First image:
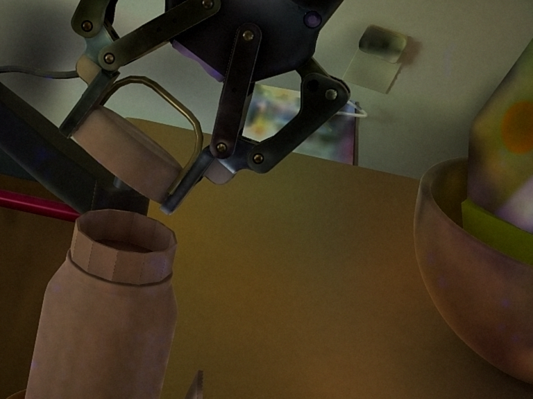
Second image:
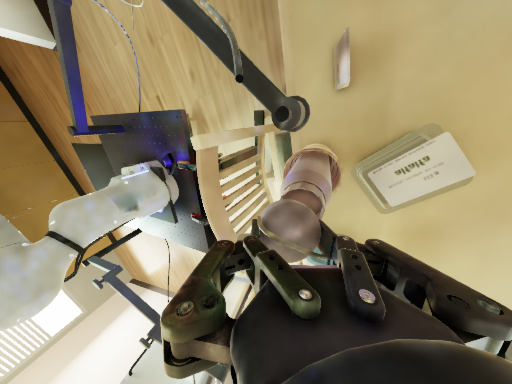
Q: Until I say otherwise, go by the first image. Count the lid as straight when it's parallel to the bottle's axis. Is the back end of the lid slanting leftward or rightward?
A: It slants rightward.
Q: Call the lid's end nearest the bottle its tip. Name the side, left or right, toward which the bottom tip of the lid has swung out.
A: left
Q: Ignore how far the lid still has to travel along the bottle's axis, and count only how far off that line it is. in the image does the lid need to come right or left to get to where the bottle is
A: right
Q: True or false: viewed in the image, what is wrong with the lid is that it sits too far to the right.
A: False
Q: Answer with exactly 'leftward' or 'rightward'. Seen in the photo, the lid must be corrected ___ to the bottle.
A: rightward
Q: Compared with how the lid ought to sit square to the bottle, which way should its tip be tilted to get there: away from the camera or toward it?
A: Away from the camera
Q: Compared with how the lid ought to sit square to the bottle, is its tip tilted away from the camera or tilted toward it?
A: Toward it
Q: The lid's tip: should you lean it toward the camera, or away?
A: away
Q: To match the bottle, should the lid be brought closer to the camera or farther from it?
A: Farther
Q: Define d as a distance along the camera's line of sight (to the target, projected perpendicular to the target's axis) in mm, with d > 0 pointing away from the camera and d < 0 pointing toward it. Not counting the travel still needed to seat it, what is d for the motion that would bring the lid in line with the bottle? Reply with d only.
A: 3.3
